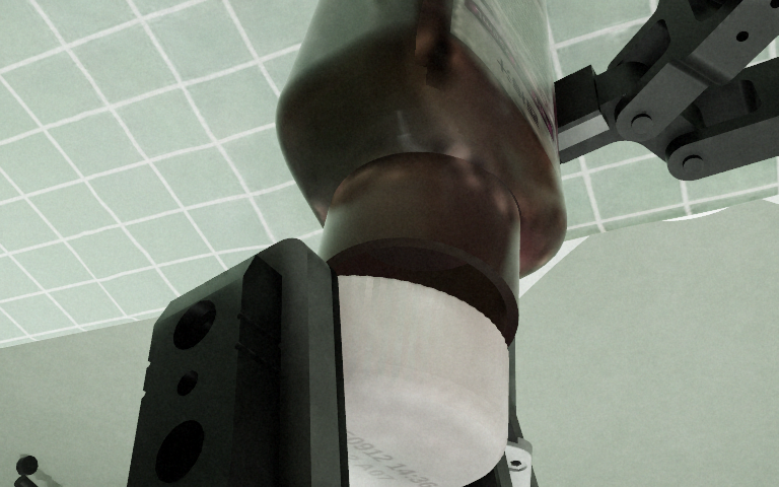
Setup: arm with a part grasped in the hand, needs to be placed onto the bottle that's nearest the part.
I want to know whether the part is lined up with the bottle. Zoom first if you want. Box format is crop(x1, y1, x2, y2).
crop(190, 17, 660, 487)
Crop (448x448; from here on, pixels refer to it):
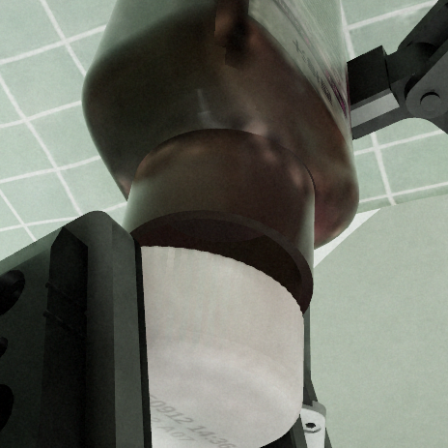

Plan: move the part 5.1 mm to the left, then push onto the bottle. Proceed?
Not yet. That move goes the wrong way. Tilt the part's tail end 2° to the left and 9° nearer to the camera, pivoting on its leading end. Shift the part 5.1 mm to the right. Then slide it straight on.
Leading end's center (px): (174, 318)
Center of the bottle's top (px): (210, 285)
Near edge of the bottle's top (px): (222, 211)
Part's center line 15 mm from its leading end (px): (164, 406)
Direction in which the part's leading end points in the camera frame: [0.09, -0.79, 0.60]
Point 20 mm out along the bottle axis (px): (198, 386)
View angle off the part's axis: 61°
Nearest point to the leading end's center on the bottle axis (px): (206, 320)
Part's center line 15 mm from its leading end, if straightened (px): (161, 398)
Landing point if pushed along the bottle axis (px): (180, 283)
